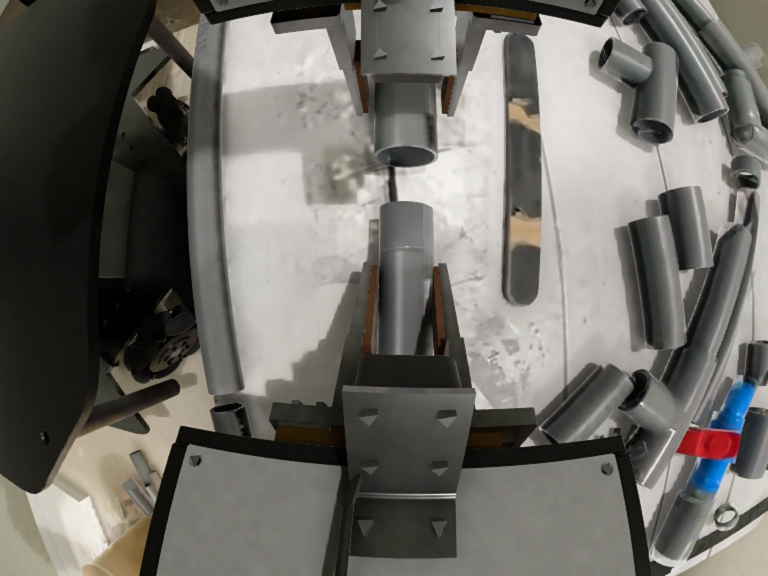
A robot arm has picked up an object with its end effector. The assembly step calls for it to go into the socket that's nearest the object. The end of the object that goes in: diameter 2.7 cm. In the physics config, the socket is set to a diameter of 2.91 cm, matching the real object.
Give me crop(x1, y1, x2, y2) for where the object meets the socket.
crop(210, 140, 560, 490)
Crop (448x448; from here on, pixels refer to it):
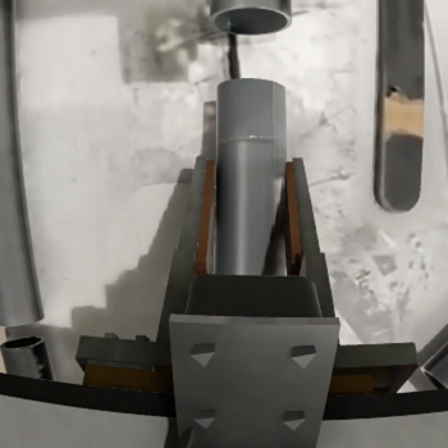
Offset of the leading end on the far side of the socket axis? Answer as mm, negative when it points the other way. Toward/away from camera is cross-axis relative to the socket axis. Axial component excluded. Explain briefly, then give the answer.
Leading end at (251, 88), socket at (250, 21)
Gap along the axis ≈ 27.7 mm
Pushed straight in, it lands at (251, 22)
Its miss has a component of 1.5 px to the far side
Scale that way ≈ 0.88 px/mm
Offset = 1.5 / 0.88 = 1.7 mm
Answer: 1.7
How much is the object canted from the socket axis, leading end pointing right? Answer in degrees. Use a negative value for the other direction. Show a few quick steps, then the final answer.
Leading end at (251, 88)
50 mm back along its center line: (248, 218)
If it were straight, that would be at (250, 218)
The difference has a component of 2.1 px left
At about 2.65 px/mm, that's 2.1 / 2.65 = 0.8 mm
Its tail end leans asin(0.8 / 50) = 1° that way, so its leading end points right
Answer: 1
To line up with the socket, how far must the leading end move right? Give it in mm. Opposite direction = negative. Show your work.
Leading end at (251, 88), socket at (250, 21)
Gap along the axis ≈ 27.7 mm
Pushed straight in, it lands at (251, 22)
Its miss has a component of 0.4 px right
Scale that way ≈ 2.52 px/mm
Offset = 0.4 / 2.52 = 0.2 mm
Answer: -0.2
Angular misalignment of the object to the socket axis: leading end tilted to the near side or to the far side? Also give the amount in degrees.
far side, 5 degrees
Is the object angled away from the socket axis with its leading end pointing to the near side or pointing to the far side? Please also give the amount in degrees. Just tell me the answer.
far side, 5 degrees
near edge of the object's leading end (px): (251, 77)
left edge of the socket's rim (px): (213, 21)
